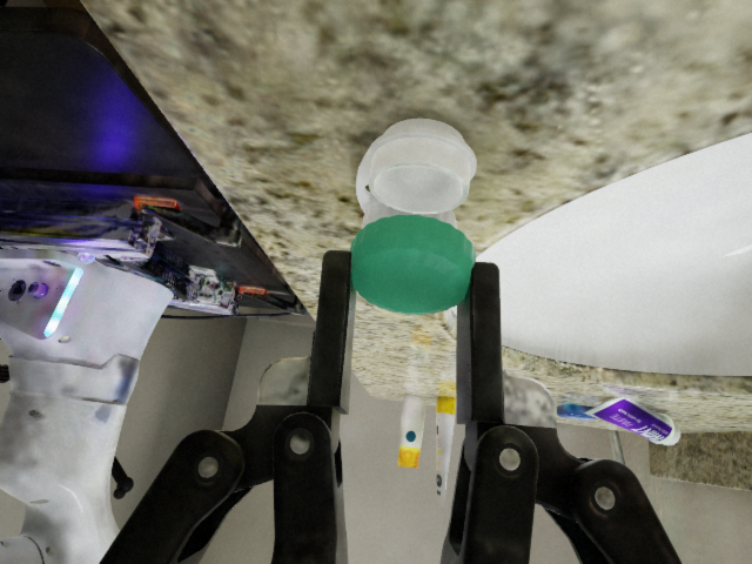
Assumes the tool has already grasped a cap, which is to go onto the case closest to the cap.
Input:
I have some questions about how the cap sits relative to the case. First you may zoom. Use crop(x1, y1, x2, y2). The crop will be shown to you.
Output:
crop(300, 80, 550, 330)
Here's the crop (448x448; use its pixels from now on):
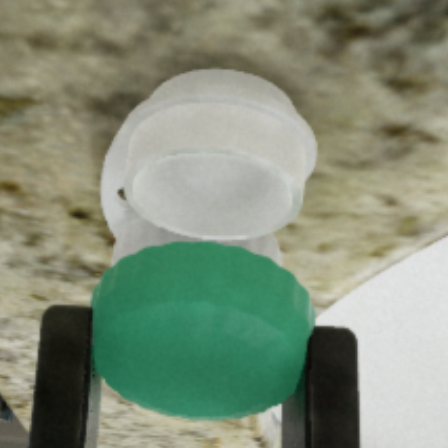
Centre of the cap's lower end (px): (201, 315)
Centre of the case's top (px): (211, 198)
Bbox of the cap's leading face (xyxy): [91, 239, 315, 377]
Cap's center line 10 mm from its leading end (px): (195, 373)
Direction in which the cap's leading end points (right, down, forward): [0.13, -0.82, 0.56]
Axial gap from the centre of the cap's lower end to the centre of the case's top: 19 mm
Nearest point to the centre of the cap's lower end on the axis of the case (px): (197, 315)
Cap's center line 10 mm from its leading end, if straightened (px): (193, 382)

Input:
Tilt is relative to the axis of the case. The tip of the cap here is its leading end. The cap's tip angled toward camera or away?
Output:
away

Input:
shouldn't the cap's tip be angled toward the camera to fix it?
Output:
yes
